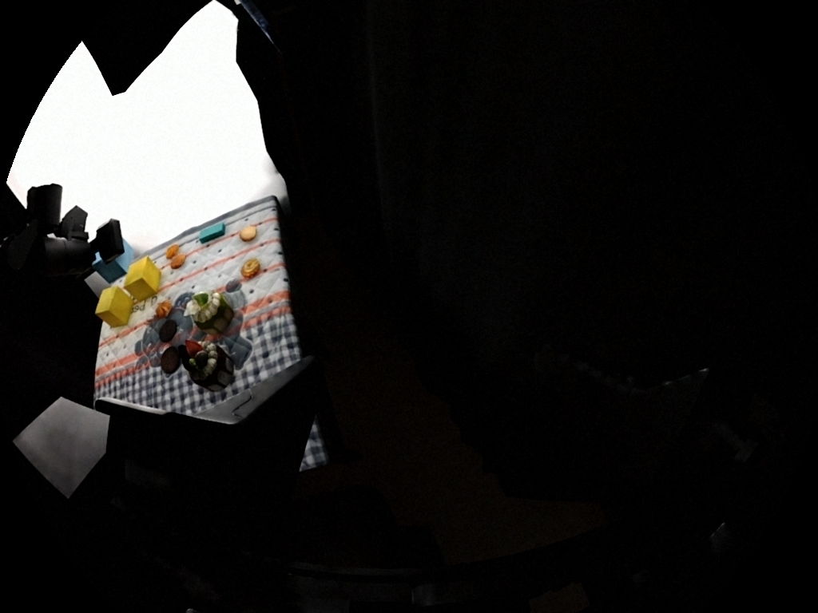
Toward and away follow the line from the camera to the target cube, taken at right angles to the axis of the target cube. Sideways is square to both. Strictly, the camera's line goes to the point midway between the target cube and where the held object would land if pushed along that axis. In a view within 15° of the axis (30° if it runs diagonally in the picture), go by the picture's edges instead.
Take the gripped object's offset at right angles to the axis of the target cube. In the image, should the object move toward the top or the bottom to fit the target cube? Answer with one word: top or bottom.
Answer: top

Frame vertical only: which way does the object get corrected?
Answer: Toward the top

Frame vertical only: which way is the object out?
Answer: Toward the bottom
